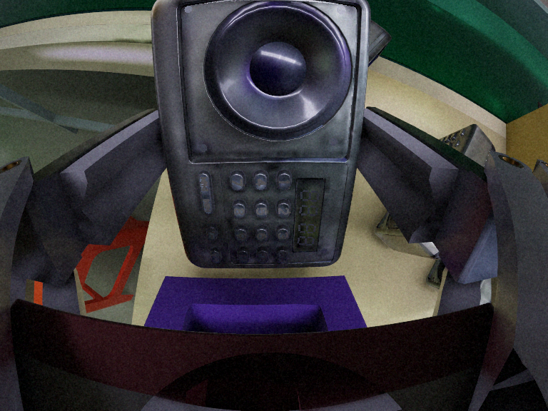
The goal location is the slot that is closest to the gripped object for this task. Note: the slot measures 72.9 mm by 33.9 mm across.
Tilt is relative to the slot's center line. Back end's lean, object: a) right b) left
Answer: b
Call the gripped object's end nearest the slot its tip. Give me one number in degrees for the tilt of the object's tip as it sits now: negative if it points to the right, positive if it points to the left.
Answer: -2°
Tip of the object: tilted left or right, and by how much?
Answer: Right by 2°
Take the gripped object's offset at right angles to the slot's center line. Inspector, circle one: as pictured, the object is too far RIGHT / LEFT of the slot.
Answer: Right
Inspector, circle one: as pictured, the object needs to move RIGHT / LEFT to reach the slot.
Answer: Left
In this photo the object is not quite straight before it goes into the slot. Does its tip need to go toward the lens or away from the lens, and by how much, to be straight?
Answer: Toward the lens, 9°
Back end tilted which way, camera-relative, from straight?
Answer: Toward the camera.
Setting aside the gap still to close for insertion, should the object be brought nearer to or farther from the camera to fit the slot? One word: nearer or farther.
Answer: nearer
